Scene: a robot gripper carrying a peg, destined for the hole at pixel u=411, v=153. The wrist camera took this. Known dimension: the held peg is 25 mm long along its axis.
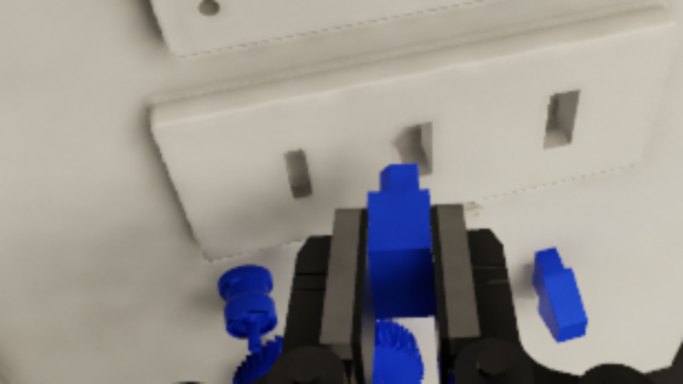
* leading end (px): (400, 192)
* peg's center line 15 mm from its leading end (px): (401, 244)
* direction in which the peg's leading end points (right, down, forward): [-0.04, -0.70, 0.71]
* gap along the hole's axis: 17.0 mm
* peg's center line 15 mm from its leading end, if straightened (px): (418, 247)
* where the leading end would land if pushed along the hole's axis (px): (382, 135)
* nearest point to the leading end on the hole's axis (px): (430, 208)

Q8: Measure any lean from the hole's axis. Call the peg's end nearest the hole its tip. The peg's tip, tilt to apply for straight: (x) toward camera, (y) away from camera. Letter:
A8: x

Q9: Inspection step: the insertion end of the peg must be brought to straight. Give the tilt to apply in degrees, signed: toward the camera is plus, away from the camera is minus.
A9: 8.9°

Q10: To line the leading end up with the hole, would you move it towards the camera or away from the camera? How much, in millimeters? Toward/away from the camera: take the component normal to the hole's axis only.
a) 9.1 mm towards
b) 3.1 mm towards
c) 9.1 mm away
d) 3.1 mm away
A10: c

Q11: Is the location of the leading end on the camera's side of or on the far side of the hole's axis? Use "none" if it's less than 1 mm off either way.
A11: camera's side

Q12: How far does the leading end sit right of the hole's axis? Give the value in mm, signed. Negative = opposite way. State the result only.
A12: -5.1

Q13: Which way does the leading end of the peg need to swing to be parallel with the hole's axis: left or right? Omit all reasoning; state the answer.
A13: left
